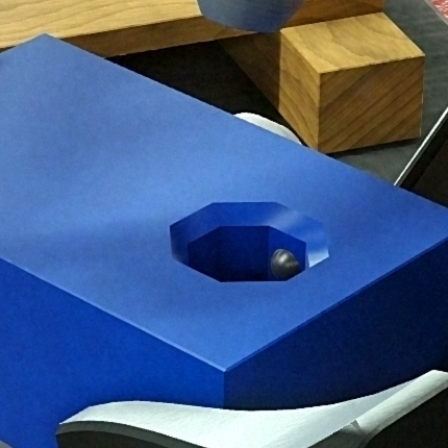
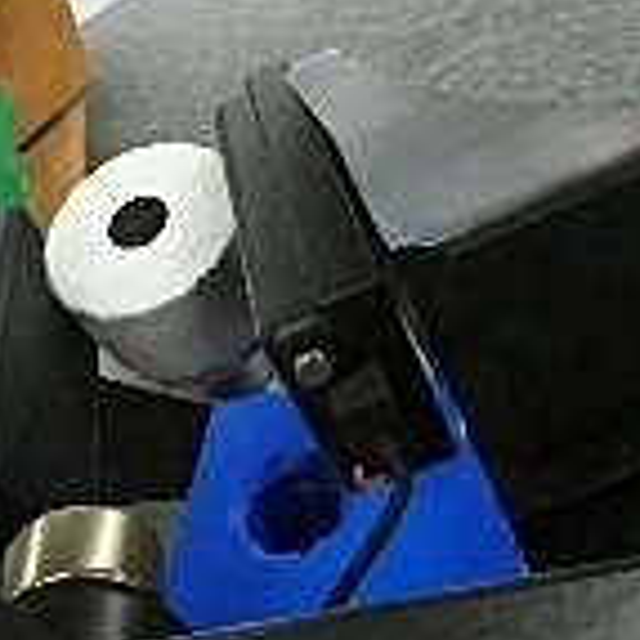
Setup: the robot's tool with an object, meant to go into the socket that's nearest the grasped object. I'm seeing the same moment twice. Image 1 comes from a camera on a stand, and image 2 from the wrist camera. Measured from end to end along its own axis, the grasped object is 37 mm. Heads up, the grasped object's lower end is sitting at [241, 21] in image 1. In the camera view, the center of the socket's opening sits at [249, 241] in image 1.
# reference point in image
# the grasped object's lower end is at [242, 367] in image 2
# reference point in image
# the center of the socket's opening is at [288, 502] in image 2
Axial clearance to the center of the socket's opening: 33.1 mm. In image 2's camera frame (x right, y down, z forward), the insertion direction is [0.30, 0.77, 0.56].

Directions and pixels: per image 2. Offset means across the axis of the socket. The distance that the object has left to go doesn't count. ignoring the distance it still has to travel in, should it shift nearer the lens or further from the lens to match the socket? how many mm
further from the lens, 1.6 mm

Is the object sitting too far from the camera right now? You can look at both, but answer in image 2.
No

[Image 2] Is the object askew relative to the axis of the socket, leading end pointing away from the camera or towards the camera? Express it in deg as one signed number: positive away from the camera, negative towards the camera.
16

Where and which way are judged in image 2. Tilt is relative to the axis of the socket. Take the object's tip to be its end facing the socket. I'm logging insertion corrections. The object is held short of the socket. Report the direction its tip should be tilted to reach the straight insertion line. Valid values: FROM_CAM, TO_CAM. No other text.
TO_CAM

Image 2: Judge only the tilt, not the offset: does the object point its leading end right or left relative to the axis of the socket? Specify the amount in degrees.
7 degrees right

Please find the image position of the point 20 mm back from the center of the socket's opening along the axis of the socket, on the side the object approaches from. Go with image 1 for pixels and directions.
[251, 115]

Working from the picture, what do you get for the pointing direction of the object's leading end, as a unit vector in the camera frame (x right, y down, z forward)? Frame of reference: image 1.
[-0.19, 0.92, 0.34]

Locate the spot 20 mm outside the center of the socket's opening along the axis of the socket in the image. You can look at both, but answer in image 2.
[253, 424]

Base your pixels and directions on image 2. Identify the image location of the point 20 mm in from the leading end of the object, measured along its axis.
[192, 297]

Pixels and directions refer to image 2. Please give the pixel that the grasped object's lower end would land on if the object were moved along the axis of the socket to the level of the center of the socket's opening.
[302, 504]

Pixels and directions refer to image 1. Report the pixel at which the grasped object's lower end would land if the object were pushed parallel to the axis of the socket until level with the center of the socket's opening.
[238, 234]

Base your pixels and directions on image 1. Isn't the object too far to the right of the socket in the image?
No

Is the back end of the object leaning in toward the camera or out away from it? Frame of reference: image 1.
away

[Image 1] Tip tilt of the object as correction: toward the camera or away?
As correction, the tip should be tilted 14° away from the camera.
